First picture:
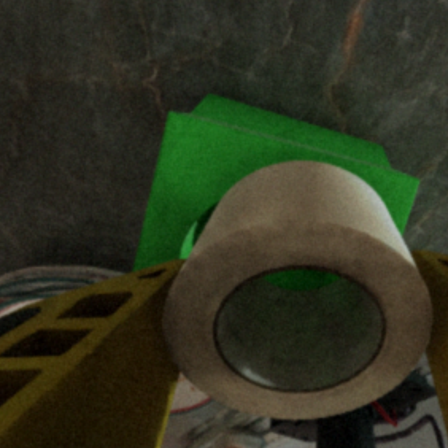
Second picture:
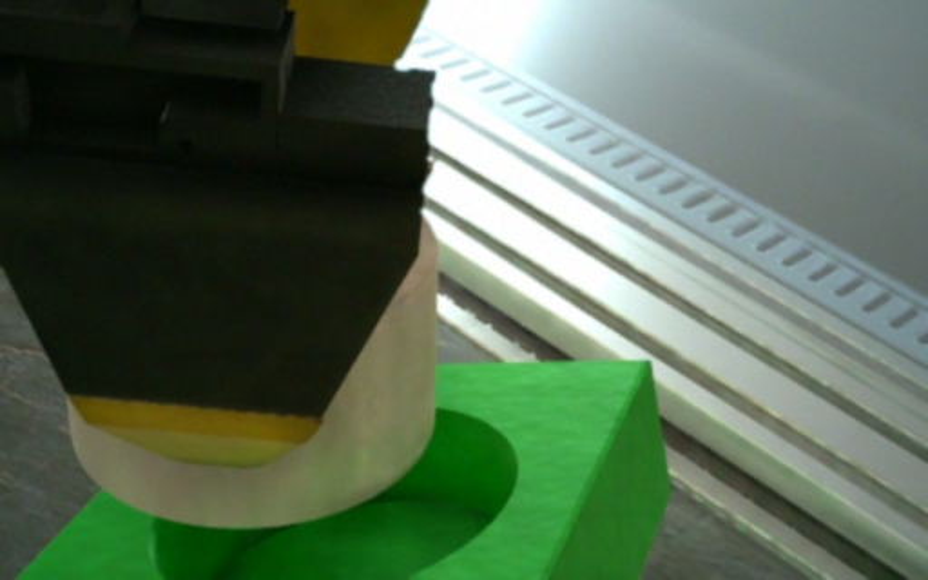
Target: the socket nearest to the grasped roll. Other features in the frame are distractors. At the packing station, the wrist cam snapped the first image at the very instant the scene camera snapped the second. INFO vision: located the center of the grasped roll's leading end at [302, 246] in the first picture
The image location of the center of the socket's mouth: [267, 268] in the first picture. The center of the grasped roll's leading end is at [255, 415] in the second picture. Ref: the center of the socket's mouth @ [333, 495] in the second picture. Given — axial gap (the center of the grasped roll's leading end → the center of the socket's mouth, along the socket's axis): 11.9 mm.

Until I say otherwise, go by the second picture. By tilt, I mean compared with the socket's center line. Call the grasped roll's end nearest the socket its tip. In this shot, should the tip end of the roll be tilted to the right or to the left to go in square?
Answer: It should be tilted to the right.
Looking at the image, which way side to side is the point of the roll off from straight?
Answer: Left
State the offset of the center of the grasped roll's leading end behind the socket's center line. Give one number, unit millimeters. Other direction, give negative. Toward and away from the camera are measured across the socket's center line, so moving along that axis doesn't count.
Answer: 15.7
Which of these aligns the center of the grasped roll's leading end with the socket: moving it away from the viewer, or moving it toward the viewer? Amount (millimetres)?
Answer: Toward, 15.7 mm
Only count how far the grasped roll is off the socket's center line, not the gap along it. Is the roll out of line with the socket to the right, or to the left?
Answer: left
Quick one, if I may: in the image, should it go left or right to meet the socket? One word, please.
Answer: right
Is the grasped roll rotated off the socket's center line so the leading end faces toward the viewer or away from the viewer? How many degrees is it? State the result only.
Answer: Away, 10 deg
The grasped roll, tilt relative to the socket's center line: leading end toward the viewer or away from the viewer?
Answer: Away
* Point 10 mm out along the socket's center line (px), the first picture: [267, 281]
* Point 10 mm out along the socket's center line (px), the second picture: [321, 447]
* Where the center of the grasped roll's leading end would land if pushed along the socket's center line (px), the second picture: [270, 471]
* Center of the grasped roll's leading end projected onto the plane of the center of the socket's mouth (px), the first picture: [298, 233]
